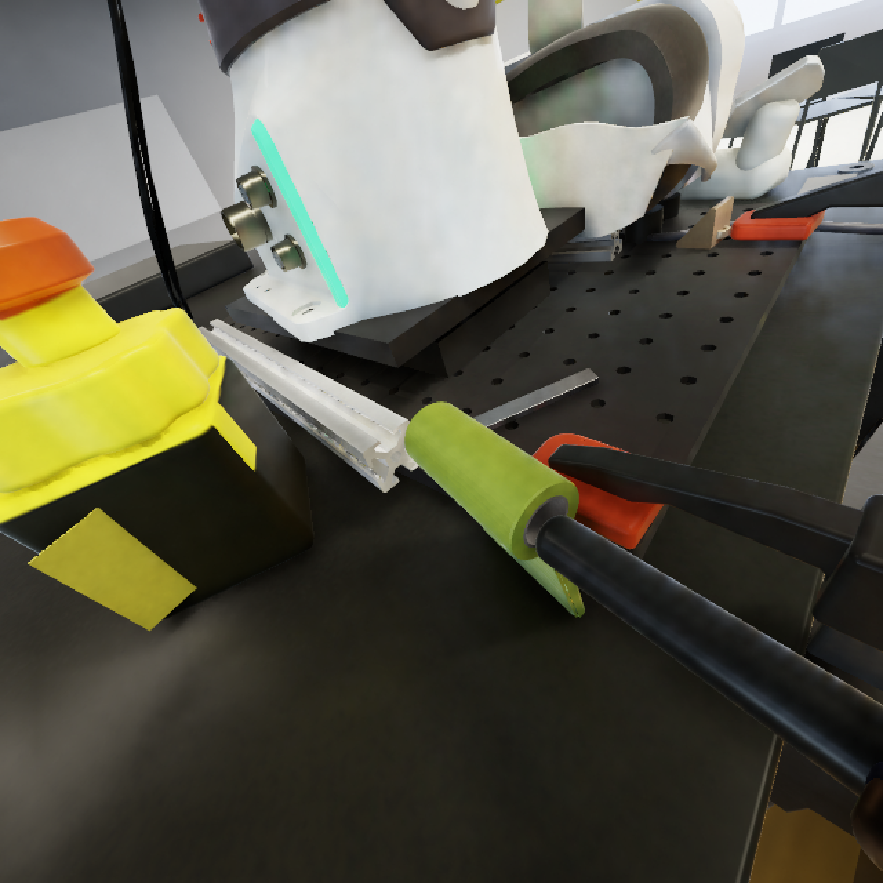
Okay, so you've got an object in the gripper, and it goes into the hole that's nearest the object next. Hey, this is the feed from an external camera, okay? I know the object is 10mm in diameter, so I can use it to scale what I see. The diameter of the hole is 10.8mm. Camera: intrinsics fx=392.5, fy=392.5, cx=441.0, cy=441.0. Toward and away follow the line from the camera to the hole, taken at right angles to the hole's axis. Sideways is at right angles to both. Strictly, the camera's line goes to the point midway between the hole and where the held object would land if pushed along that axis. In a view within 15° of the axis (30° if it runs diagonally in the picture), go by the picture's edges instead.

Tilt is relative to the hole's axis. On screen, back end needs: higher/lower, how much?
Lower, 5°
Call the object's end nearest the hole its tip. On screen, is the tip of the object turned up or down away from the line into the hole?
down
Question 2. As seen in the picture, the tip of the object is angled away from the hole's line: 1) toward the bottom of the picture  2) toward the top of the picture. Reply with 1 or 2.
1
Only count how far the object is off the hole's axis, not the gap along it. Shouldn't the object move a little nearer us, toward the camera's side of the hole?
Yes
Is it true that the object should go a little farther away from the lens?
No
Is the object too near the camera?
No
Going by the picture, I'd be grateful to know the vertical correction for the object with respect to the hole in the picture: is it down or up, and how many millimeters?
Up, 1.6 mm
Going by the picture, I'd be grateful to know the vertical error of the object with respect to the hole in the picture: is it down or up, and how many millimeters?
Down, 1.6 mm
